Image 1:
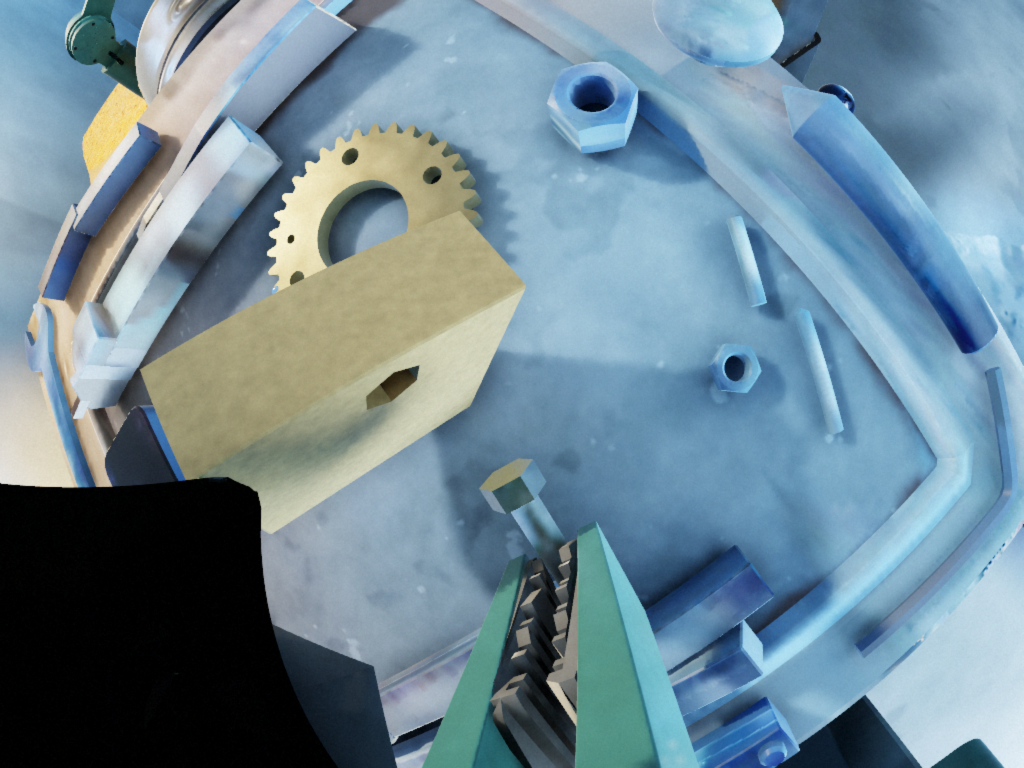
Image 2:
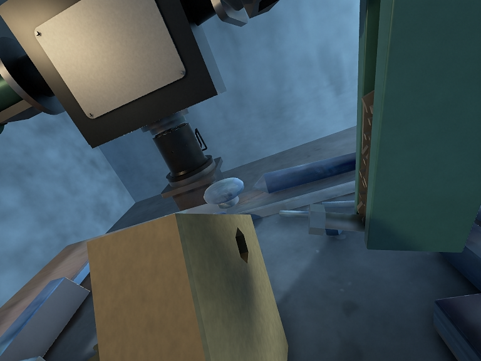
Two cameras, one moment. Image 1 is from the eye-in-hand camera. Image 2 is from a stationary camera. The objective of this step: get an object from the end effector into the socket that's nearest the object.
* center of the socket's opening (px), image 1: (392, 387)
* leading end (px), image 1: (505, 474)
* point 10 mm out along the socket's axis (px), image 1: (422, 429)
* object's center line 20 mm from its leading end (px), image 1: (558, 557)
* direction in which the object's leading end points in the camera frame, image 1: [-0.50, -0.85, -0.15]
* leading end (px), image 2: (309, 218)
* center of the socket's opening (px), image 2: (242, 245)
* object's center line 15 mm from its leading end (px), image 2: (353, 222)
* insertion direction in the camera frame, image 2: [-0.93, 0.31, 0.20]
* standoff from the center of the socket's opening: 26 mm
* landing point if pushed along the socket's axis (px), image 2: (244, 236)
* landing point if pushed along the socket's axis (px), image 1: (423, 365)

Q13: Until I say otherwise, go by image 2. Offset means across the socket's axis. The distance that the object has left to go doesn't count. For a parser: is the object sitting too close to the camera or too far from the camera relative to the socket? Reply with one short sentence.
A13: It is too far from the camera.

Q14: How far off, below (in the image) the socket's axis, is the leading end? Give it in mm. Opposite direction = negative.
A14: -3

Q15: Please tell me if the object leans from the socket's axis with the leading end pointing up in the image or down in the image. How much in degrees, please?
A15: up, 21°

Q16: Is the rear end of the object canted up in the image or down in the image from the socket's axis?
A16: down
